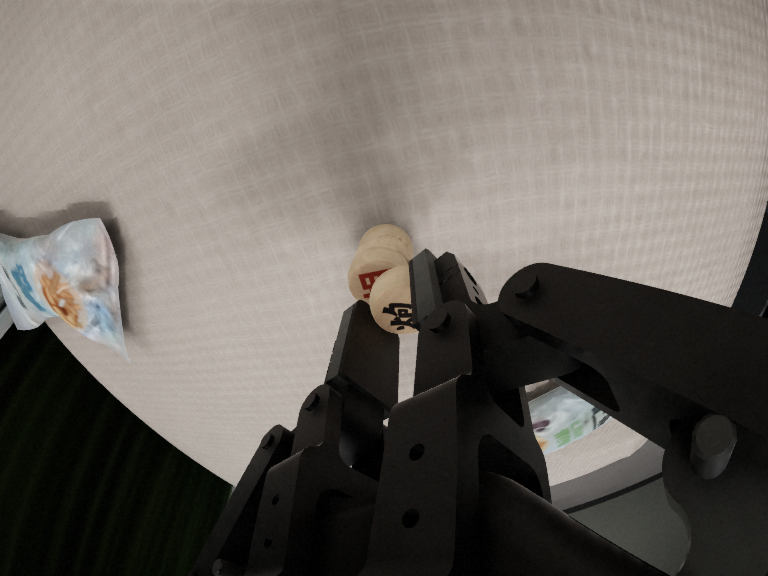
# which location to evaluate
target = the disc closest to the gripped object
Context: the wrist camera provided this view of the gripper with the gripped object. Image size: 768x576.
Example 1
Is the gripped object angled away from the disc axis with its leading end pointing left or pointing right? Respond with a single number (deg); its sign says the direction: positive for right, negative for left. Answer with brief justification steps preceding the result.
Leading end at x=403, y=291
10 mm back along its center line: x=407, y=309
If it were straight, that would be at x=404, y=309
The difference has a component of 2.3 px right
At about 3.01 px/mm, that's 2.3 / 3.01 = 0.8 mm
Its tail end leans asin(0.8 / 10) = 5° that way, so its leading end points left
=> -5
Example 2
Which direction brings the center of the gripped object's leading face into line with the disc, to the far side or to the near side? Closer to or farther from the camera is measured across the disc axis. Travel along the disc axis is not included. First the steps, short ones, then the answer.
Leading end at x=403, y=291, disc at x=379, y=286
Gap along the axis ≈ 6.3 mm
Pushed straight on, it lands at x=402, y=280
Its miss has a component of 5.1 px to the near side
Scale that way ≈ 2.15 px/mm
Offset = 5.1 / 2.15 = 2.4 mm
=> Far side
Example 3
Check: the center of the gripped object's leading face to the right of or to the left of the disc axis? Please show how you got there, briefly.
Leading end at x=403, y=291, disc at x=379, y=286
Gap along the axis ≈ 6.3 mm
Pushed straight on, it lands at x=402, y=280
Its miss has a component of 23.9 px right
Scale that way ≈ 2.68 px/mm
Offset = 23.9 / 2.68 = 8.9 mm
=> Right
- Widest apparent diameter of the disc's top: 61 px
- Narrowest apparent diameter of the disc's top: 49 px
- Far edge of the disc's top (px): x=380, y=309
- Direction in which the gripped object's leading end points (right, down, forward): [-0.07, -0.61, 0.79]
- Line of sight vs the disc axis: 37°
